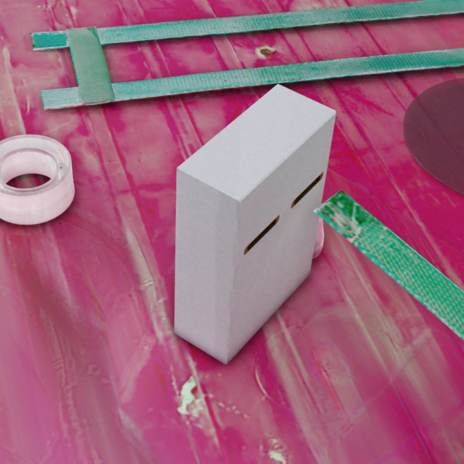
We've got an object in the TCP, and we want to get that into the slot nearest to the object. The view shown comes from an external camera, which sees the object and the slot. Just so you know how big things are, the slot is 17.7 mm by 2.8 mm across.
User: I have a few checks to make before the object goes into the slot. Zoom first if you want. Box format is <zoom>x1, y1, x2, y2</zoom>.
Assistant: <zoom>210, 90, 450, 330</zoom>
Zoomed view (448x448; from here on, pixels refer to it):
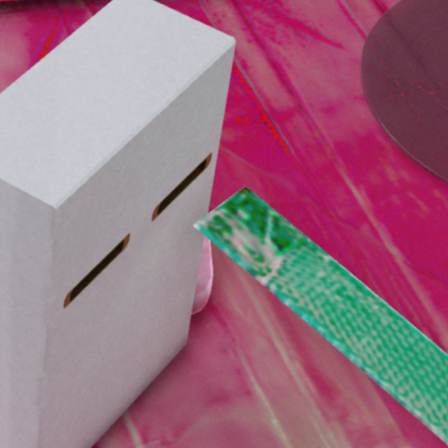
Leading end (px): (219, 205)
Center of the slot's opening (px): (182, 186)
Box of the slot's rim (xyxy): [157, 157, 206, 215]
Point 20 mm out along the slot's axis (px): (270, 231)
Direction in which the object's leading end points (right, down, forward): [-0.69, -0.65, 0.31]
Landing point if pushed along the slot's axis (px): (182, 186)
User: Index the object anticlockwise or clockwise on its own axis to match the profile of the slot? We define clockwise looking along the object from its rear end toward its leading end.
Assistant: Clockwise
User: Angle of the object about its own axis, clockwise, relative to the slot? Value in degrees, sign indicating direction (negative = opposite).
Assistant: -3
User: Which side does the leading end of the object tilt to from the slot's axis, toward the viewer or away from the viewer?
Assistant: Toward
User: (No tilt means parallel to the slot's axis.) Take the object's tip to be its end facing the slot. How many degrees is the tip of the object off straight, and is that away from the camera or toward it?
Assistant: 2°, toward the camera
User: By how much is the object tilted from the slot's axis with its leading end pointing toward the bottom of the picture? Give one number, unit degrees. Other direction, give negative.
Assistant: -14
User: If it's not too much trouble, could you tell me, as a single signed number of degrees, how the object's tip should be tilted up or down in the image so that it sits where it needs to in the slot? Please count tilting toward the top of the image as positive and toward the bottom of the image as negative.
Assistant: -14°
